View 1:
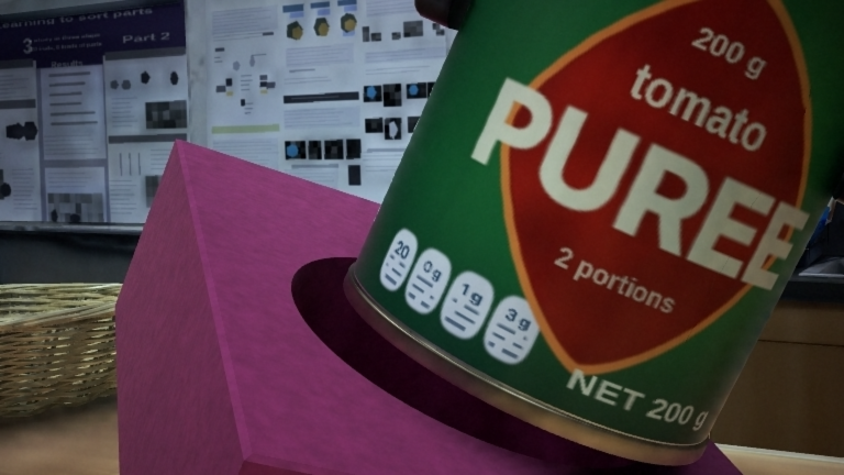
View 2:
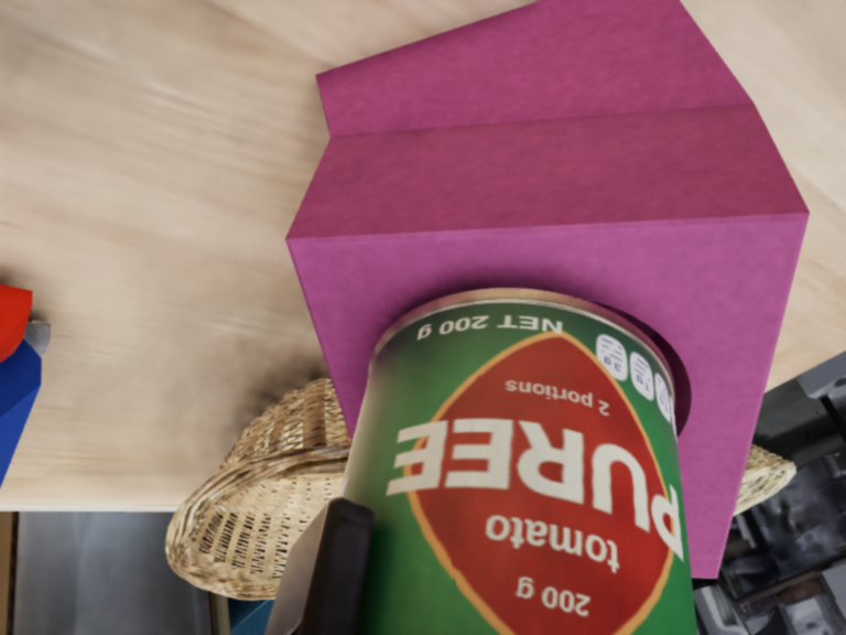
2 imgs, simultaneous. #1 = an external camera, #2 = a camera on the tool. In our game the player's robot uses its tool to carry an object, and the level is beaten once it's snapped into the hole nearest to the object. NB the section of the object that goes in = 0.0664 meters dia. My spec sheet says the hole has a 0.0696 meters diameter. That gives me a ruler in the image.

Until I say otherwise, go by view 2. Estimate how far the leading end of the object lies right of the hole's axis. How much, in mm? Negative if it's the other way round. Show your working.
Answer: Leading end at [516, 393], hole at [534, 407]
Gap along the axis ≈ 4.4 mm
Pushed straight in, it lands at [516, 379]
Its miss has a component of 18.4 px left
Scale that way ≈ 4.38 px/mm
Offset = 18.4 / 4.38 = 4.2 mm
Answer: -4.2

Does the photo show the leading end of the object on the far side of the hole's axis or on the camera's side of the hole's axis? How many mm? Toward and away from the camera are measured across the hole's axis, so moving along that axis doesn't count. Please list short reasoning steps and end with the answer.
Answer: View 2: leading end at [516, 393], hole at [534, 407]
View 1: leading end at [520, 360], hole at [474, 350]
Let g be the gap along the axis, d the offset away from view 2's camera, and s the offset to the right in view 2
s ≈ -4.2 mm
In view 2 it looks -3.0 mm out along the axis: 0.75 g + 0.66 d + 0.01 s = -3.0
In view 1 it looks 1.9 mm out along the axis: 0.94 g + 0.3 d - 0.15 s = 1.9
Solving: g = 4.4 mm, d = -9.4 mm
Answer: 9.4 mm to the camera's side

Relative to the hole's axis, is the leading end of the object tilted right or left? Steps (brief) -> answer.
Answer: Leading end at [516, 393]
50 mm back along its center line: [499, 622]
If it were straight, that would be at [510, 612]
The difference has a component of 11.2 px left
At about 5.85 px/mm, that's 11.2 / 5.85 = 1.9 mm
Its rear end leans asin(1.9 / 50) = 2° that way, so its leading end points right
Answer: right

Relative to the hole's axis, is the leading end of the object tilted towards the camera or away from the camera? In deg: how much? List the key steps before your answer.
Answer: If it were straight, the object would be seen about 48° from end-on
It's seen about 53° from end-on
Its rear end leans 53 - 48 = 5° away from the camera, so its leading end points towards the camera
Answer: 5° towards
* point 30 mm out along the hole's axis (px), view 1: [545, 200]
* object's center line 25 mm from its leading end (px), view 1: [583, 228]
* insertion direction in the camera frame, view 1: [-0.39, 0.88, 0.26]
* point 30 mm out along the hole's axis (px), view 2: [534, 519]
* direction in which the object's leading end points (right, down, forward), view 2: [0.15, -0.73, 0.67]
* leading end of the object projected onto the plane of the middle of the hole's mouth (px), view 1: [510, 382]

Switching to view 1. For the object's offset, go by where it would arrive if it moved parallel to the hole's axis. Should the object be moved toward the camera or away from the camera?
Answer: away from the camera

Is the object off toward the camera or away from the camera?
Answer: toward the camera
